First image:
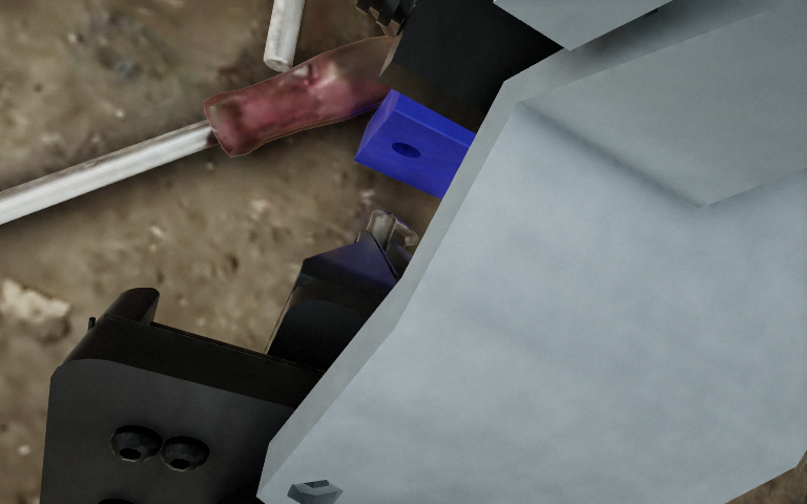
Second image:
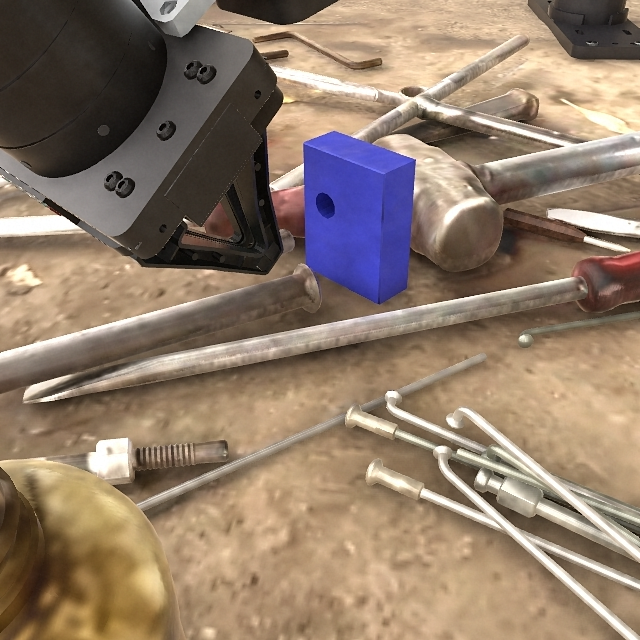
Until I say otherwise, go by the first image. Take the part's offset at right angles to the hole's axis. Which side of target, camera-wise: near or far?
Far.
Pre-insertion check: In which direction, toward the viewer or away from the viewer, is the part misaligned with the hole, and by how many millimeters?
Away from the viewer, 6.6 mm
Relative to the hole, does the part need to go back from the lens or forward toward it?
Forward toward the lens, 6.6 mm.
